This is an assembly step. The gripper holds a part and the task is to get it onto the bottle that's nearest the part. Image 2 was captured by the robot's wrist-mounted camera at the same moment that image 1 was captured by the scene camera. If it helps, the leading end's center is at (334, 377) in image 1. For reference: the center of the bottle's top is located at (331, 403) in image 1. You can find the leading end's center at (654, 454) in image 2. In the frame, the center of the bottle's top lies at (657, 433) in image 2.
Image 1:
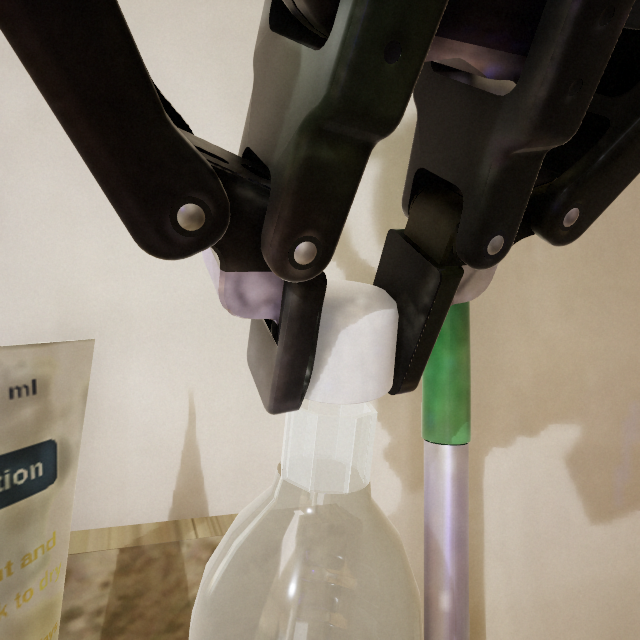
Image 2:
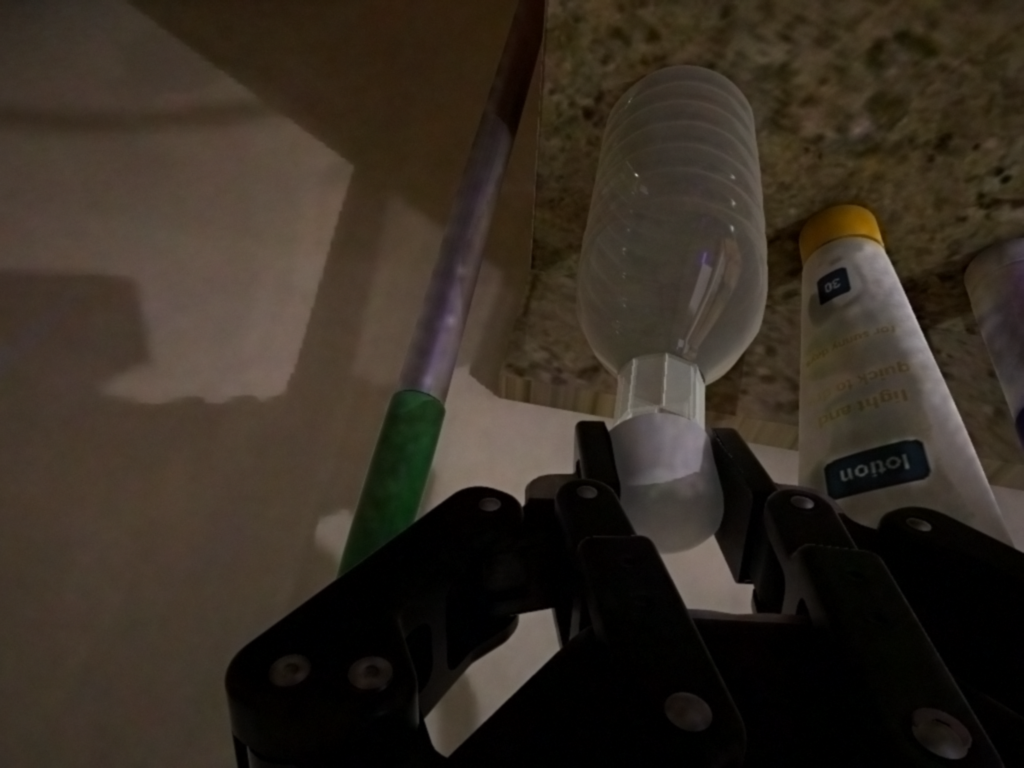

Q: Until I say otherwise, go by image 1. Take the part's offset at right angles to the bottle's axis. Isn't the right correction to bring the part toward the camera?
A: Yes
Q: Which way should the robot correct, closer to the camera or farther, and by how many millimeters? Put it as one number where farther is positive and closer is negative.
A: -0.7 mm
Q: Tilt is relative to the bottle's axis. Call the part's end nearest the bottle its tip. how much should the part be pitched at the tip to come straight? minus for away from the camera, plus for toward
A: +13°
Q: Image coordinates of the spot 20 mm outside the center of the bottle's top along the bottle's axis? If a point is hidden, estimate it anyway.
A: (340, 325)
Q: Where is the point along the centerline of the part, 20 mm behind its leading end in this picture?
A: (339, 301)
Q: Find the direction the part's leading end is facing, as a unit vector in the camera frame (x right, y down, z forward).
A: [-0.05, 0.95, 0.31]
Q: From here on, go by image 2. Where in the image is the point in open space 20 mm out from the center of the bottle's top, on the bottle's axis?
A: (652, 498)
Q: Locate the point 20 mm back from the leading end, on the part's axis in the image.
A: (664, 515)
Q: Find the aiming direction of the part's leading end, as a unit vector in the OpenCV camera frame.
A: [0.05, -0.62, 0.79]
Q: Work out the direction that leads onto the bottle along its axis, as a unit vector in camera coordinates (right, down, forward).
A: [0.20, -0.74, 0.65]
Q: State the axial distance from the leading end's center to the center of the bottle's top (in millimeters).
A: 6.5 mm
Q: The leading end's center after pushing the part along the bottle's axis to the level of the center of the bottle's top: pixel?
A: (655, 434)
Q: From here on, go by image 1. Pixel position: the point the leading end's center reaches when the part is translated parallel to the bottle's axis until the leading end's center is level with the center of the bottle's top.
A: (332, 403)
